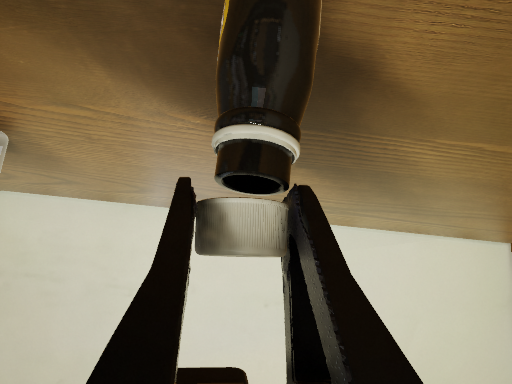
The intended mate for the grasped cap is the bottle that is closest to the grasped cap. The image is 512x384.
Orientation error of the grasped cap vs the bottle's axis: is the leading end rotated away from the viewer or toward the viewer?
Toward

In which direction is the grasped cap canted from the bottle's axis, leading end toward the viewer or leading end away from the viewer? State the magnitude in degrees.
Toward, 5°

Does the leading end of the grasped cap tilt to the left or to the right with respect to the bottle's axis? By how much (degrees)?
Left, 5°

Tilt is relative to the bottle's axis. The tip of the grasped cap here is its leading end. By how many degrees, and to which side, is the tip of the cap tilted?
5° to the left

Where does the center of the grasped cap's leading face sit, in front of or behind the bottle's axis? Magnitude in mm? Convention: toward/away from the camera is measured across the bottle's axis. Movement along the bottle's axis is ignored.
Behind, 2 mm

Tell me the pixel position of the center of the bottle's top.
[251, 185]

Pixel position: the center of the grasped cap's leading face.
[242, 205]

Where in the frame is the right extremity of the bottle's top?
[289, 189]

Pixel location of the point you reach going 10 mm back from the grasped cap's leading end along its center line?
[241, 236]

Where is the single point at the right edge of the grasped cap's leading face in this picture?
[288, 206]

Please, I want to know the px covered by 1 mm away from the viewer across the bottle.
0.9

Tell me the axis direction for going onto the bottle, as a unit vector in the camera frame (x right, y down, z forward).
[0.11, -0.95, 0.29]

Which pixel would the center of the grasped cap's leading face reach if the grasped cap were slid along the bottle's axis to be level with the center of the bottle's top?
[244, 186]

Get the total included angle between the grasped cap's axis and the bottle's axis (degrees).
7°
